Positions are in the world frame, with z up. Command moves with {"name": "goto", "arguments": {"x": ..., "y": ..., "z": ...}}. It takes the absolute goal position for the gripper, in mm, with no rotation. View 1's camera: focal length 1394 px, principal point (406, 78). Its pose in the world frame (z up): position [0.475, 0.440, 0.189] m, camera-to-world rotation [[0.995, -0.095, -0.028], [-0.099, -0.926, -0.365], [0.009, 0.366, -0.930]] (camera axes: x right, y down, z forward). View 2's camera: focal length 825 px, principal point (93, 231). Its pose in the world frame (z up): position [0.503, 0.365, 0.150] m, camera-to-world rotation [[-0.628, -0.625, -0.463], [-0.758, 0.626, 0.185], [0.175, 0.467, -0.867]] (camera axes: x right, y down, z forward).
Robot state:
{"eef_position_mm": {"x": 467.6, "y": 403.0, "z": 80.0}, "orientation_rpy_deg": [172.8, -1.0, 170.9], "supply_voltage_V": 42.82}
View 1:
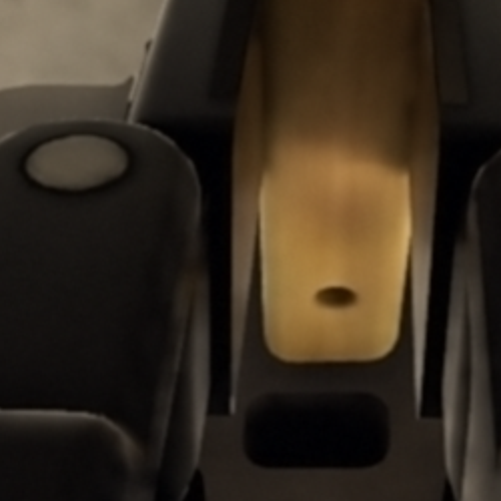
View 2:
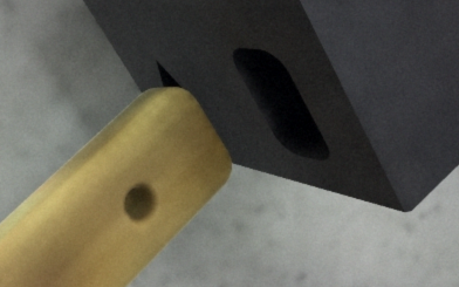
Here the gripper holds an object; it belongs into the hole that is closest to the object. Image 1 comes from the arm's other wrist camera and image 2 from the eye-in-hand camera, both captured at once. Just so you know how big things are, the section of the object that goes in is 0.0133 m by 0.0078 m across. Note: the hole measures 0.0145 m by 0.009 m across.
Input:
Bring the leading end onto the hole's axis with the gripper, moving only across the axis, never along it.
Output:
{"name": "goto", "arguments": {"x": 466.3, "y": 400.8, "z": 86.6}}
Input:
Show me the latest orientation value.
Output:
[172.8, -1.0, 170.9]
